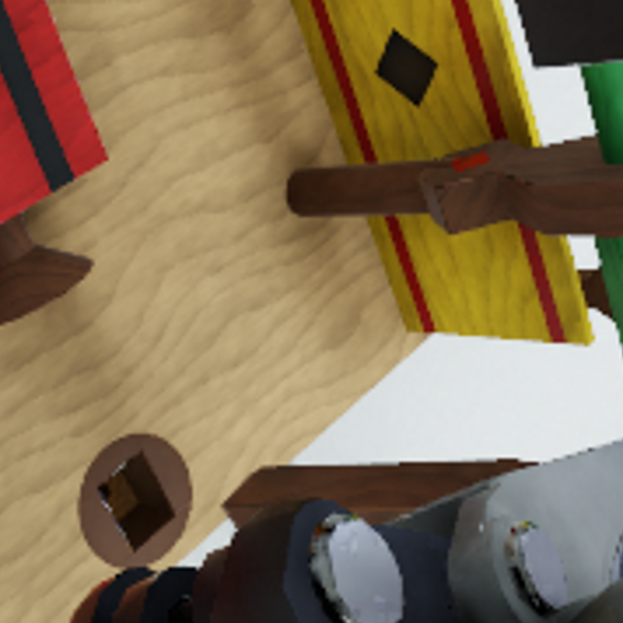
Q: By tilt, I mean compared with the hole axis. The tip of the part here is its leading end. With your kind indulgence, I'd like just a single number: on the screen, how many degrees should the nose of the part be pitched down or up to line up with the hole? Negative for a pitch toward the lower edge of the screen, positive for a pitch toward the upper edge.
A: +8°
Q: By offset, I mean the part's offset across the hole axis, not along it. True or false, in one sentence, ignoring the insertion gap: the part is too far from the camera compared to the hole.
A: True, it is too far from the camera.
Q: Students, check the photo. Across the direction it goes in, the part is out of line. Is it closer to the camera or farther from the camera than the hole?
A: Farther
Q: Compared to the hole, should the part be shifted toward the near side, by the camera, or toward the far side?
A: Toward the near side, 3.6 mm.
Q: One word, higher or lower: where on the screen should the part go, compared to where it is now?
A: lower
